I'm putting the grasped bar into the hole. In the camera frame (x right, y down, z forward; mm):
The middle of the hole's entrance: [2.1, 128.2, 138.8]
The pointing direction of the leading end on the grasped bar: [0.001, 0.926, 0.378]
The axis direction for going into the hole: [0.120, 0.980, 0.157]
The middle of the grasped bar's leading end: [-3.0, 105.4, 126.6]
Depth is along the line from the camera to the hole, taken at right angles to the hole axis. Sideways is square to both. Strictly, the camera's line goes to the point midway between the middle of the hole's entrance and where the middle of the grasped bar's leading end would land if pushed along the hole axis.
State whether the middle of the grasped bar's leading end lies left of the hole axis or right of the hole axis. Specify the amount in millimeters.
Left, 3.4 mm
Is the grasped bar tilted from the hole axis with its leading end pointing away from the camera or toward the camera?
Away
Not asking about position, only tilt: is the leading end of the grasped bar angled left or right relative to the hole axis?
Left
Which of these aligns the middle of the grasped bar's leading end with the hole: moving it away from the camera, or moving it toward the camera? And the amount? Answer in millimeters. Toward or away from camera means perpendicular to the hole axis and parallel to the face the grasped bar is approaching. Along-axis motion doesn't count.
Away, 8.0 mm
